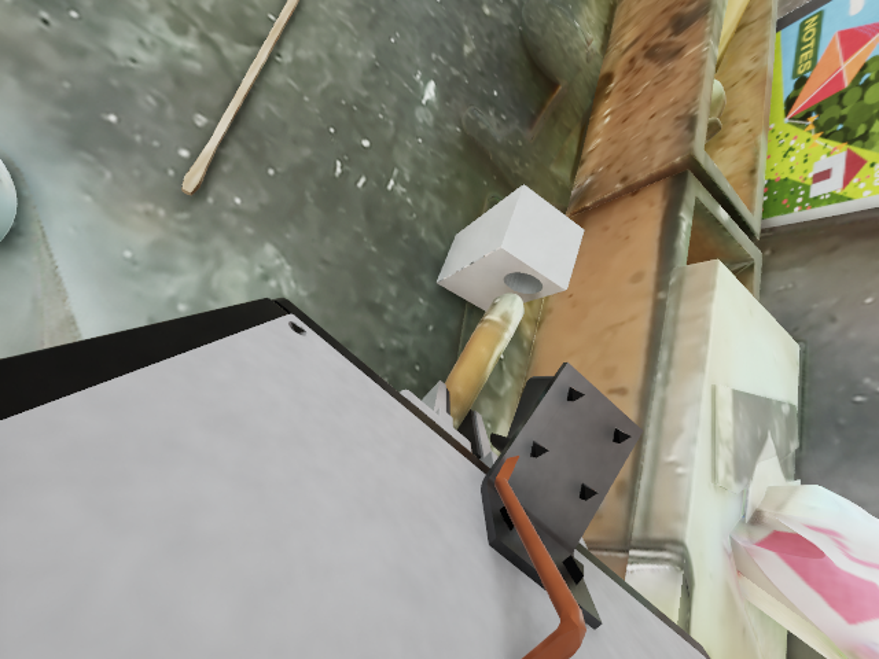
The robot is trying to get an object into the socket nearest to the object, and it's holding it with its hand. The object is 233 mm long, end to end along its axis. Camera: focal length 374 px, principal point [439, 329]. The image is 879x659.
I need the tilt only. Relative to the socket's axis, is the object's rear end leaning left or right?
Left
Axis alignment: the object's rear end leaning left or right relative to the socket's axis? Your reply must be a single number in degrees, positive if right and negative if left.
-10
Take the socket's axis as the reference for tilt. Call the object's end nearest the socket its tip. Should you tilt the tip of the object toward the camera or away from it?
toward
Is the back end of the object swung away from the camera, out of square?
No
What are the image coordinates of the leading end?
[513, 298]
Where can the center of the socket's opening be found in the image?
[522, 283]
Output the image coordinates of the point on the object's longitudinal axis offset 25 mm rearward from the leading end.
[493, 334]
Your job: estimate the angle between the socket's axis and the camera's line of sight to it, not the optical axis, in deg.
62
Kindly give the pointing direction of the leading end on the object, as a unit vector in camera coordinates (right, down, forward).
[0.50, -0.81, 0.30]
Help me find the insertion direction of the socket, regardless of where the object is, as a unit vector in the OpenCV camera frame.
[0.35, -0.89, 0.29]
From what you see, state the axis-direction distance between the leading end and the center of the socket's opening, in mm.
12
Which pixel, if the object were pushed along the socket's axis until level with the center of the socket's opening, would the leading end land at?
[519, 280]
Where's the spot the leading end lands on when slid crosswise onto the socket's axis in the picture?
[517, 300]
